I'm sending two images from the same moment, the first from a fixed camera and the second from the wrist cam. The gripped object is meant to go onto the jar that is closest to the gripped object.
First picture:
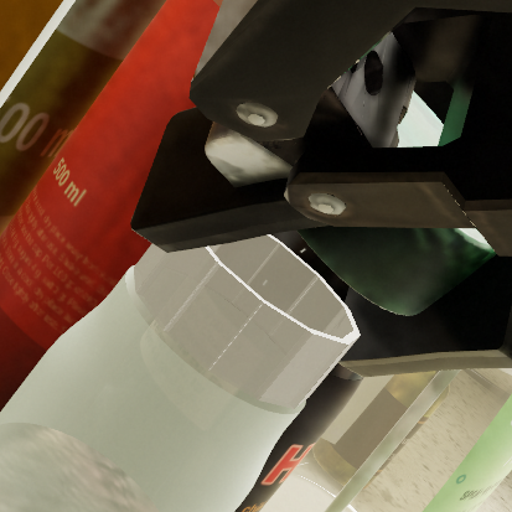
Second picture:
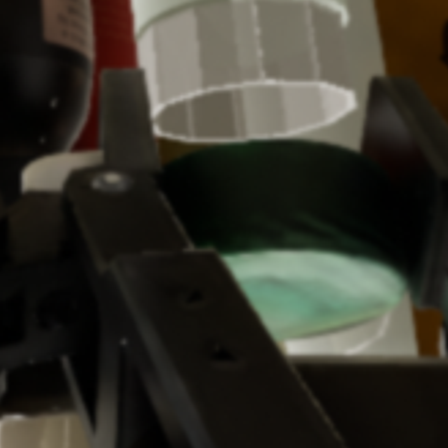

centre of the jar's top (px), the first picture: (273, 269)
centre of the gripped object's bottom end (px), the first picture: (338, 209)
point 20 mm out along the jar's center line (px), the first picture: (348, 175)
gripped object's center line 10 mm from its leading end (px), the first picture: (384, 170)
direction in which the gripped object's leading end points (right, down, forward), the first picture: [-0.71, 0.59, 0.38]
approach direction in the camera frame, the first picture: [-0.61, 0.76, 0.23]
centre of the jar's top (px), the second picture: (250, 114)
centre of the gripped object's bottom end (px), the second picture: (261, 198)
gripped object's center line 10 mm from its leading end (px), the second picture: (267, 256)
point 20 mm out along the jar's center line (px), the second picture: (264, 231)
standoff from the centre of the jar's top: 15 mm
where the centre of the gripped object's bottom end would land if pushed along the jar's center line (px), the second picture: (250, 108)
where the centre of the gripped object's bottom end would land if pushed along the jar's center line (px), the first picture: (280, 280)

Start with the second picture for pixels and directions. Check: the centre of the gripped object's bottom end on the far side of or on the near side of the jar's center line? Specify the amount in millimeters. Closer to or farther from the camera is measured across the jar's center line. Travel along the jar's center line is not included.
3 mm to the near side

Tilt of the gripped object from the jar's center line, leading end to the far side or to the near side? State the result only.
far side

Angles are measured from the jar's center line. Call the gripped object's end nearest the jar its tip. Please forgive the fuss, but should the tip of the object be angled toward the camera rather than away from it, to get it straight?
Yes

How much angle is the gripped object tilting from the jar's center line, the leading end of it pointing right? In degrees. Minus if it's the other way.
1

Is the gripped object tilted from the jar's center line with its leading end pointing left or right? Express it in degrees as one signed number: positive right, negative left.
1
